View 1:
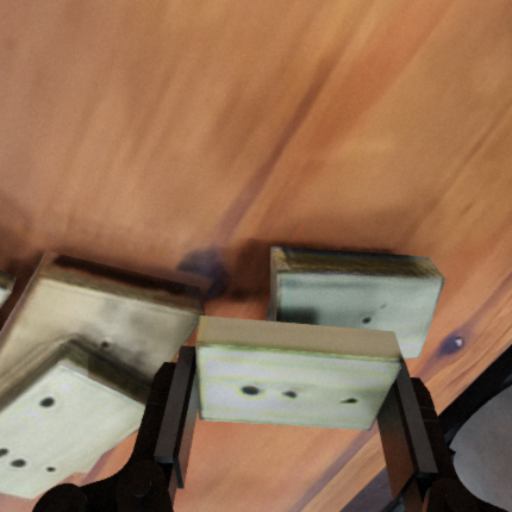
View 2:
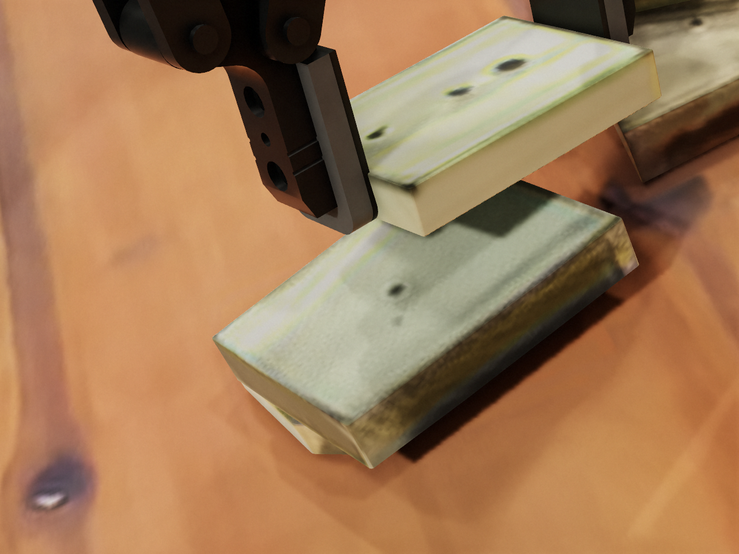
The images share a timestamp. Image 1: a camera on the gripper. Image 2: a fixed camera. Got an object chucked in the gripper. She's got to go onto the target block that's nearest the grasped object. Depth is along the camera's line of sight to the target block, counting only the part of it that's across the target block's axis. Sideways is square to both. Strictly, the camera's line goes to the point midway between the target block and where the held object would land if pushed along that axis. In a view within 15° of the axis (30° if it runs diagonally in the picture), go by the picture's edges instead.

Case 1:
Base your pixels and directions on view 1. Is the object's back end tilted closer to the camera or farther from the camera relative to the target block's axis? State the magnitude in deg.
Farther, 1°
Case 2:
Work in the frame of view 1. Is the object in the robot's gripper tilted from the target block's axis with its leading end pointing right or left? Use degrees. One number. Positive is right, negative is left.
15
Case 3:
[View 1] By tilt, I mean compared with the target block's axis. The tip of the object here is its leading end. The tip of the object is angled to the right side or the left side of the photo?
It is angled to the right side.
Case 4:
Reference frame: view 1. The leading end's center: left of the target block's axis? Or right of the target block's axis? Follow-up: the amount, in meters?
Left, 0.0300 m
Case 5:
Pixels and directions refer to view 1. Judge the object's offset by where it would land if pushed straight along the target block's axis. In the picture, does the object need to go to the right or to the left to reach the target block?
It needs to go to the right.
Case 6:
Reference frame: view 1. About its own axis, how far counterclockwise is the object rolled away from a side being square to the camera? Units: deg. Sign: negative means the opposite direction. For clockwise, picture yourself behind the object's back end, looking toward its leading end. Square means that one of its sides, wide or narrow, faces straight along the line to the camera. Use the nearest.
-7
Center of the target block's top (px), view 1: (358,320)
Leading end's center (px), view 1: (289,363)
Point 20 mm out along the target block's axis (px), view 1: (380,361)
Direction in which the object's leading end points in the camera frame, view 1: [0.03, -0.61, 0.80]
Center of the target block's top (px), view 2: (410,279)
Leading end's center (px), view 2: (475,139)
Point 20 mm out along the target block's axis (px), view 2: (377,210)
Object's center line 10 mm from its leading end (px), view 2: (464,97)
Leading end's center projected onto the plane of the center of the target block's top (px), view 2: (490,178)
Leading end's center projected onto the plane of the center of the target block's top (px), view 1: (282,340)
